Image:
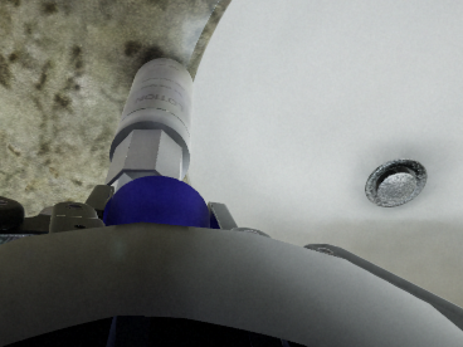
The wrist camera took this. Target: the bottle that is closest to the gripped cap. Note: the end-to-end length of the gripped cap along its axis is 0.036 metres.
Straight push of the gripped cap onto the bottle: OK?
Not yet. Shift the gripped cap 7 mm left and 4 mm to the far side. Then push it straight on.
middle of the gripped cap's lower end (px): (157,220)
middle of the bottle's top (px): (141,202)
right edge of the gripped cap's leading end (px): (208,228)
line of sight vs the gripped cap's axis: 36 degrees
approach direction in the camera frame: [0.09, -0.63, 0.77]
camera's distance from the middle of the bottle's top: 17.0 cm
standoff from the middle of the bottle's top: 15 mm
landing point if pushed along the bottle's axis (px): (160,197)
